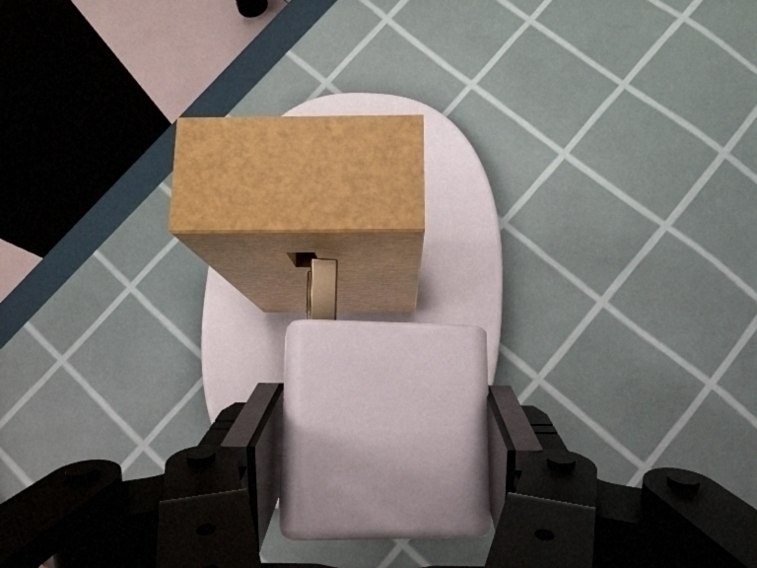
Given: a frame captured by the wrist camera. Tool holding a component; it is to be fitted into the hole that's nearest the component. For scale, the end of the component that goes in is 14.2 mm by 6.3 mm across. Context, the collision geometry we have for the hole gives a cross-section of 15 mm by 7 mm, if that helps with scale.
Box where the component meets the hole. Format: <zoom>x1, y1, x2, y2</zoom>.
<zoom>150, 220, 430, 500</zoom>
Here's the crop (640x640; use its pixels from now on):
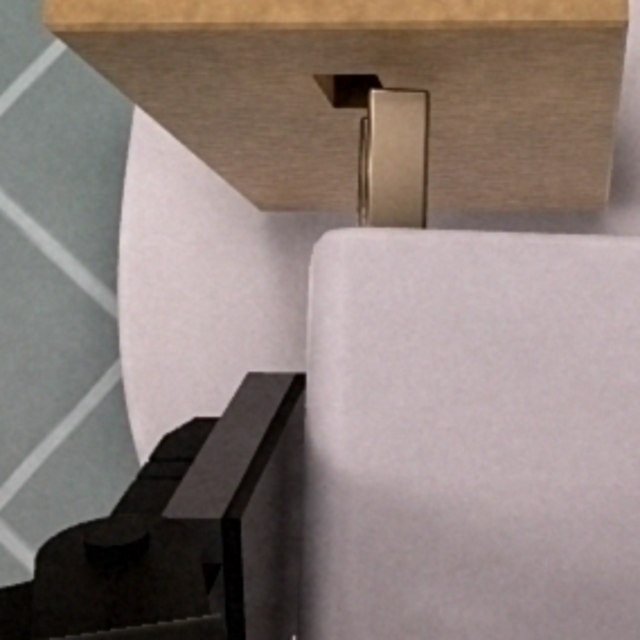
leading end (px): (393, 104)
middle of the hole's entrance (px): (354, 92)
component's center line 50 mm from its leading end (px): (380, 595)
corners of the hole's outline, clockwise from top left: (311, 74), (376, 74), (393, 108), (333, 108)
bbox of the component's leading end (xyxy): [360, 85, 430, 121]
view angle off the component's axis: 76°
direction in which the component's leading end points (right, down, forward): [0.01, -0.98, 0.22]
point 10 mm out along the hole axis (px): (351, 179)
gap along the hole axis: 3.5 mm
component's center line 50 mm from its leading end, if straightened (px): (382, 595)
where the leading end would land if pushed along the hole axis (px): (394, 72)

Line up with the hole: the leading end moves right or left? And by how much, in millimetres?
left, 4.3 mm

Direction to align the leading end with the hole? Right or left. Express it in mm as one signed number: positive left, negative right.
+4.3

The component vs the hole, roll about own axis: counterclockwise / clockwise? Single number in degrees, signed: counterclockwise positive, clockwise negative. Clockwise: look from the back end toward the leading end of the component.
-12

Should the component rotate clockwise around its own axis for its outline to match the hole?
no

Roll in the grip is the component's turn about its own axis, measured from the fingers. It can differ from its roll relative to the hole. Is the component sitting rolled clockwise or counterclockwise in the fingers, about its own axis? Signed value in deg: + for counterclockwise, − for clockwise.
-11

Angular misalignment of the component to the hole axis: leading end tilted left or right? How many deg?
0°

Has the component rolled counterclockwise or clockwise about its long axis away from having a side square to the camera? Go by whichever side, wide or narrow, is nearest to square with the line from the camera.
clockwise

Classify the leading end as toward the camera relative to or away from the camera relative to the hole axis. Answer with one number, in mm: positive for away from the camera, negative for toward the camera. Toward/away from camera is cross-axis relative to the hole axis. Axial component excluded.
-8.7

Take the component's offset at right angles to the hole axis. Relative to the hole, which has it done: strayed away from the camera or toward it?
toward
